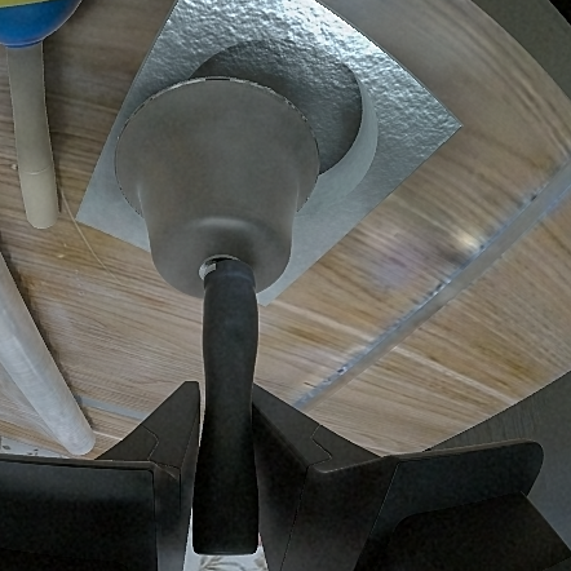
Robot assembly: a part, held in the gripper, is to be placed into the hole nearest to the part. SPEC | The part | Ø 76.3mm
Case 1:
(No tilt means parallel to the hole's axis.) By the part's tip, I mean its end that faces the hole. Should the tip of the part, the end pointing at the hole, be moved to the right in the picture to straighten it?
Yes
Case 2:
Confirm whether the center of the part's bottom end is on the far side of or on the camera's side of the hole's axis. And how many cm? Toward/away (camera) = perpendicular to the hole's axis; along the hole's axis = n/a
1.10 cm to the far side
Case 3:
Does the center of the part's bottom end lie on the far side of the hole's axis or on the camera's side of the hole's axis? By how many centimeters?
1.10 cm to the far side
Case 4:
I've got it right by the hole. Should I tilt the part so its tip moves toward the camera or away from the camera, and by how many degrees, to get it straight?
Tip away from the camera, 6°
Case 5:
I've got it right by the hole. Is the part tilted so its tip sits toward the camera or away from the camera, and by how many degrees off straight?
Tip toward the camera, 6°
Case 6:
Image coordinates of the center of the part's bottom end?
[217, 168]
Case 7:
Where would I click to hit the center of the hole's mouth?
[276, 137]
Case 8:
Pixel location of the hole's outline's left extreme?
[173, 132]
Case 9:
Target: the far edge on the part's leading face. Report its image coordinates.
[216, 238]
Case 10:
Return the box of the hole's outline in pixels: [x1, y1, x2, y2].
[173, 38, 377, 217]
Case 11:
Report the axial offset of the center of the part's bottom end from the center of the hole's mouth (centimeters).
0.83
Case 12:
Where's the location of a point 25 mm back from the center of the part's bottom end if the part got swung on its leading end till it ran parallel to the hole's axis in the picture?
[211, 205]
